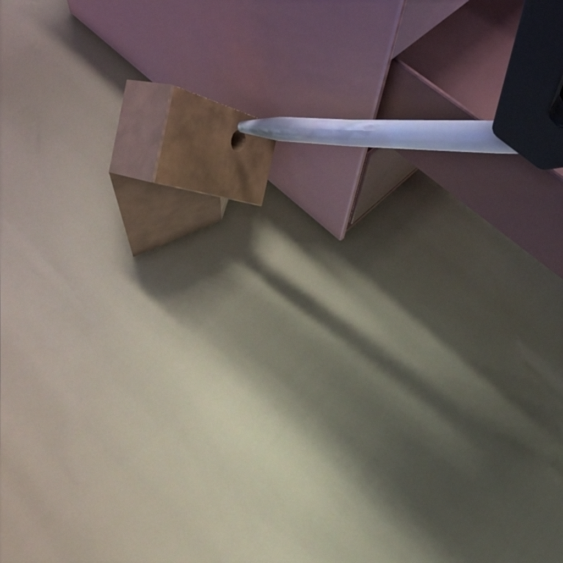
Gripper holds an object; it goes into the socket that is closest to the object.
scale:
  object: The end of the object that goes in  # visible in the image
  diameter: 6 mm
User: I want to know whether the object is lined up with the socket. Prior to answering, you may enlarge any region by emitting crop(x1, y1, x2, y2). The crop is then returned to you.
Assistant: crop(160, 60, 330, 230)
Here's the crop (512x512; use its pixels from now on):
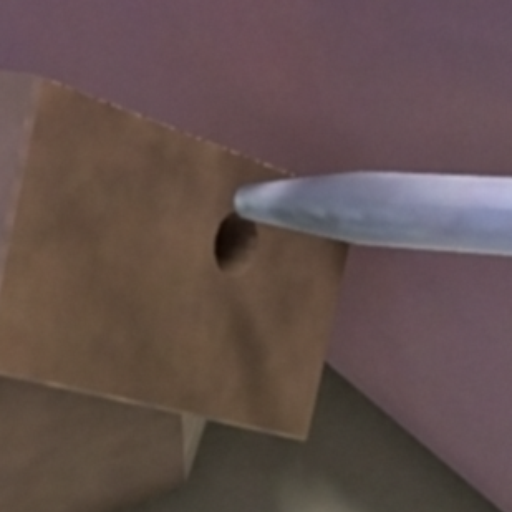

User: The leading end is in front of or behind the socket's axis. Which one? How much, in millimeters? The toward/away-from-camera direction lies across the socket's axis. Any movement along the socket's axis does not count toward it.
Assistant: 7 mm in front

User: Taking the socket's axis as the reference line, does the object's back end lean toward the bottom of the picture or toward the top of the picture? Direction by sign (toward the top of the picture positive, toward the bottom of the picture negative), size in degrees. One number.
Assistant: 4

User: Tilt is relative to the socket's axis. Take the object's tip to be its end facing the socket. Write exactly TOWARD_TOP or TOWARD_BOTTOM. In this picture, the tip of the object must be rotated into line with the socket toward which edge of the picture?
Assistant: TOWARD_TOP

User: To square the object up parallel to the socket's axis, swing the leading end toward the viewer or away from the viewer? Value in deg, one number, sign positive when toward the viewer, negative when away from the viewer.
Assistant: 4

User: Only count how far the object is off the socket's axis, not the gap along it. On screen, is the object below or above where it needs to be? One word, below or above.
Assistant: above
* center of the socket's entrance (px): (236, 244)
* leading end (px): (245, 201)
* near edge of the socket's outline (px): (214, 240)
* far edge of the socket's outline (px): (257, 247)
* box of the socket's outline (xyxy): [214, 210, 257, 277]
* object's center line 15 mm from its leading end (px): (359, 205)
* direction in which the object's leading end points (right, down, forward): [-0.75, -0.17, 0.64]
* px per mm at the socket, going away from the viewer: 6.4
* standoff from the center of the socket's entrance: 7 mm
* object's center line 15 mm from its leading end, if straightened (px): (364, 219)
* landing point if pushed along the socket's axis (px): (196, 194)
